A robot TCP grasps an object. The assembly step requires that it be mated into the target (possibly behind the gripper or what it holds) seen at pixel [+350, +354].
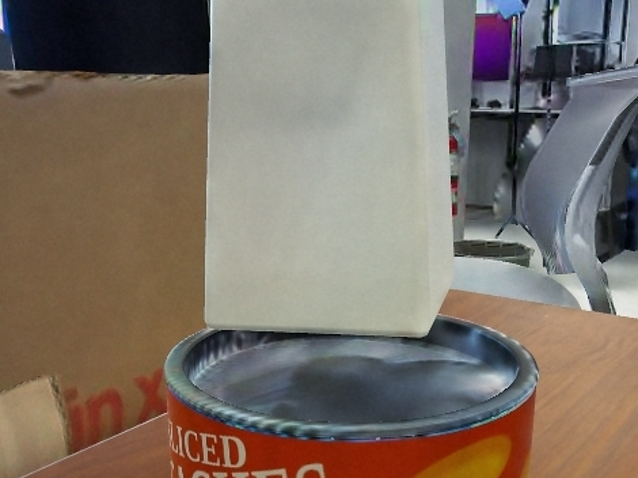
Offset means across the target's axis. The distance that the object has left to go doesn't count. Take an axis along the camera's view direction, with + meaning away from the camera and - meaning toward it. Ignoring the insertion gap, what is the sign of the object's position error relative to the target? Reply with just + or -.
-

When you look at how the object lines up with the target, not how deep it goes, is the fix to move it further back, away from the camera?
Yes

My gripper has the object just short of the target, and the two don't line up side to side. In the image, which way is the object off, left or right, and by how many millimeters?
Left, 2 mm

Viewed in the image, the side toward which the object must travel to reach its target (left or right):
Right

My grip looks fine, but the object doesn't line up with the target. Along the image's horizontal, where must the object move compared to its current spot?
To the right of it.

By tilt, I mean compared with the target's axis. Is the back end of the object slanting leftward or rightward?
It slants leftward.
